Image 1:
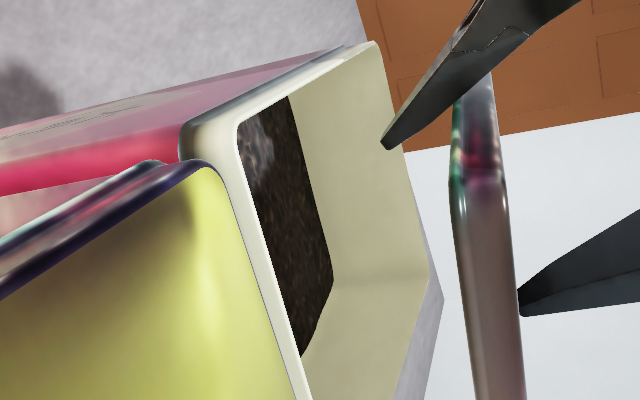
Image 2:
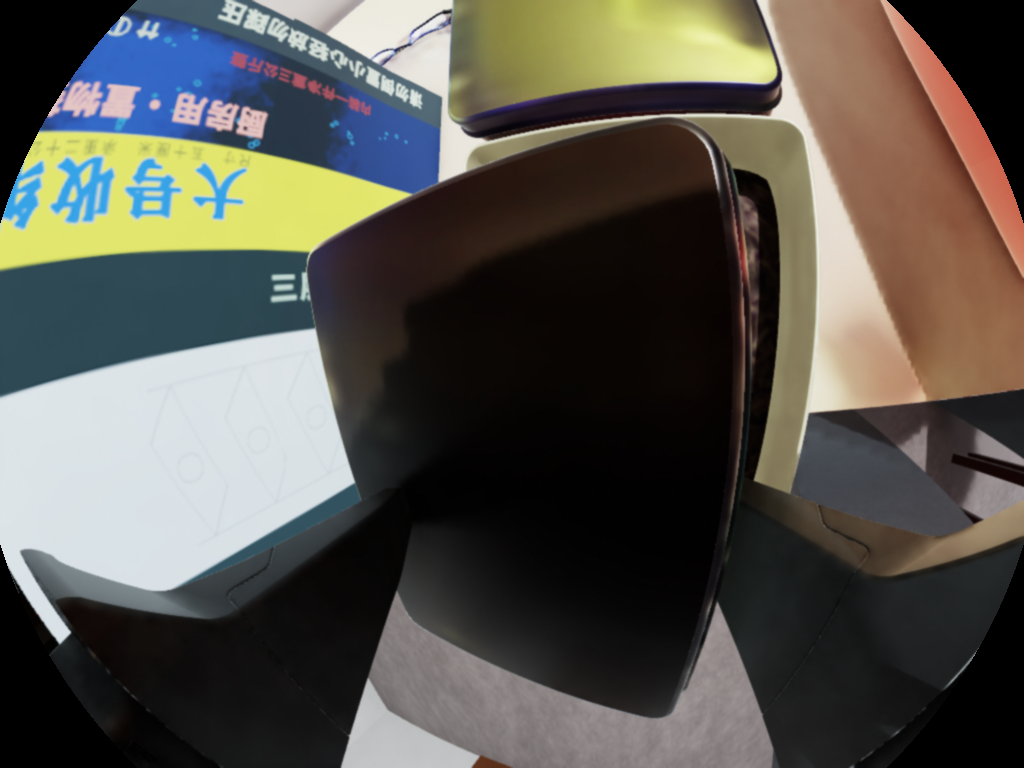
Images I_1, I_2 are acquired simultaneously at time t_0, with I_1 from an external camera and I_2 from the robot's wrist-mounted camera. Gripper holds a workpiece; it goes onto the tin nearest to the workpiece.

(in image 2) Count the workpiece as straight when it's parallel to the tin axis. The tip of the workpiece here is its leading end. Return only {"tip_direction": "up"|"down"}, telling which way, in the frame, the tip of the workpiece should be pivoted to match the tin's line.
{"tip_direction": "down"}

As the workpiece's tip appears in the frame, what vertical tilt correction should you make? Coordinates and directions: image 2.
Tip tilted down

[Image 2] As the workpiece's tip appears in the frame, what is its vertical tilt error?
Tip tilted up

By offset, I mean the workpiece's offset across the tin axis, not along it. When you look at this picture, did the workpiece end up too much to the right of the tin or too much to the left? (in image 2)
left

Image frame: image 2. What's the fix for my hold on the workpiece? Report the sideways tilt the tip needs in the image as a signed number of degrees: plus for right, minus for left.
-4°

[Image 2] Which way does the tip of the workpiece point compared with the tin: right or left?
Right

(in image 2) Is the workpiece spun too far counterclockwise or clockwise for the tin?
Counterclockwise

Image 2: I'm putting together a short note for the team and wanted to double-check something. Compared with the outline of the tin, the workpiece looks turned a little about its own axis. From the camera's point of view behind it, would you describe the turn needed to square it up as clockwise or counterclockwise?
Clockwise

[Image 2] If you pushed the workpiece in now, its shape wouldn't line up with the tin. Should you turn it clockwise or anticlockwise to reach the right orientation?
Turn it clockwise.

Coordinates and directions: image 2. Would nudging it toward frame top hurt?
No

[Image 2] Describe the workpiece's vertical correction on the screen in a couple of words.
Move it up
